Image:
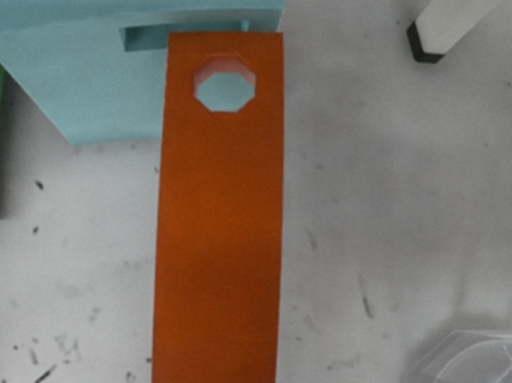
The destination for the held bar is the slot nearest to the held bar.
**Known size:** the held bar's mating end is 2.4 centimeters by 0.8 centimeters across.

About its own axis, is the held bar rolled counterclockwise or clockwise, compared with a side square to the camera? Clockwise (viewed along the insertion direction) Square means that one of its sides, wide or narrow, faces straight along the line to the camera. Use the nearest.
counterclockwise

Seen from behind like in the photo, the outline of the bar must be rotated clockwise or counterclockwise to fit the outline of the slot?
clockwise

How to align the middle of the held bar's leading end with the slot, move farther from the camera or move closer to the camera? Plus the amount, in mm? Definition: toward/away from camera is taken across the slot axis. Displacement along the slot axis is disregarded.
farther, 0.2 mm

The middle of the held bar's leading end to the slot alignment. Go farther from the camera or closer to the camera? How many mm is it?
farther, 0.2 mm

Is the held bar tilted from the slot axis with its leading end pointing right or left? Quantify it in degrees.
right, 5 degrees

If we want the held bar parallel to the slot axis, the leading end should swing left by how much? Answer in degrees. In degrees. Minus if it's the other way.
5

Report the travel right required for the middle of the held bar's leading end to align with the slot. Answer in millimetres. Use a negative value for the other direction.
-9.0

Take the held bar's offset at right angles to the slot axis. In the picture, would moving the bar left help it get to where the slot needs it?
Yes

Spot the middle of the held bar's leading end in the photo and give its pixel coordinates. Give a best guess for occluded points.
(226, 39)

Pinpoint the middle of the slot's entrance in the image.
(184, 35)

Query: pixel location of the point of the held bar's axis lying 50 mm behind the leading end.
(219, 264)

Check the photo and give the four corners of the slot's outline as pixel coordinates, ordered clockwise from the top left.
(117, 28), (249, 20), (244, 45), (125, 52)

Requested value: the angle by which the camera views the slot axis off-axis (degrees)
59 degrees

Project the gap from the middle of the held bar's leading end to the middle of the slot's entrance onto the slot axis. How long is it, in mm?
1.8 mm

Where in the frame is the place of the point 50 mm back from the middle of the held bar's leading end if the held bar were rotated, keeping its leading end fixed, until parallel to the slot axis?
(242, 264)
